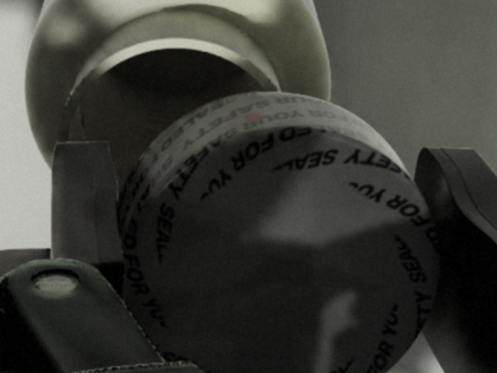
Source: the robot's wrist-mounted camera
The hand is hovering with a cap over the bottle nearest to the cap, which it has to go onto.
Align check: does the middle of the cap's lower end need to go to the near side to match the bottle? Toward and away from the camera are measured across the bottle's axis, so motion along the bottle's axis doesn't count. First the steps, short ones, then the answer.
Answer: Leading end at (256, 222), bottle at (175, 153)
Gap along the axis ≈ 7.6 mm
Pushed straight on, it lands at (253, 197)
Its miss has a component of 49.1 px to the far side
Scale that way ≈ 6.59 px/mm
Offset = 49.1 / 6.59 = 7.5 mm
=> Yes
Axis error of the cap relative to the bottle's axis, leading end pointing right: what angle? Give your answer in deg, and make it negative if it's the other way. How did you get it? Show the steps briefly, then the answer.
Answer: Leading end at (256, 222)
10 mm back along its center line: (268, 255)
If it were straight, that would be at (260, 258)
The difference has a component of 8.5 px right
At about 7.99 px/mm, that's 8.5 / 7.99 = 1.1 mm
Its tail end leans asin(1.1 / 10) = 6° that way, so its leading end points left
=> -6
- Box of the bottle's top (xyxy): [55, 38, 295, 259]
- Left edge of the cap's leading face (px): (117, 236)
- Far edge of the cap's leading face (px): (262, 342)
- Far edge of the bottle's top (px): (182, 259)
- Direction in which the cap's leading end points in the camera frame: [-0.02, -0.42, 0.91]
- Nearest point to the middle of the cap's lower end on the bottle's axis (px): (174, 176)
